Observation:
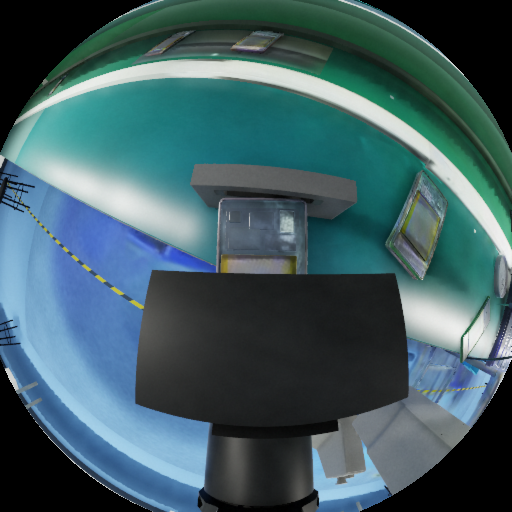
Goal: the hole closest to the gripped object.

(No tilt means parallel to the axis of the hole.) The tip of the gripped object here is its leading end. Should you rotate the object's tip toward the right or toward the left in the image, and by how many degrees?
Toward the right, 4.1°
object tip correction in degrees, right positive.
4.1
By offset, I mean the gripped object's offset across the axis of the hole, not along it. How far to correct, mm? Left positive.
-5.0 mm
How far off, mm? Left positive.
5.0 mm
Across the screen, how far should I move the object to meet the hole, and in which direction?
5.0 mm to the right
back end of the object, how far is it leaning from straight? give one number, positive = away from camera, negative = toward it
+1.9°
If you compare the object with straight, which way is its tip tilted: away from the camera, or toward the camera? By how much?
Toward the camera, 1.9 degrees
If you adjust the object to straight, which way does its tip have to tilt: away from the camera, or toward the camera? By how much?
Away from the camera, 1.9 degrees
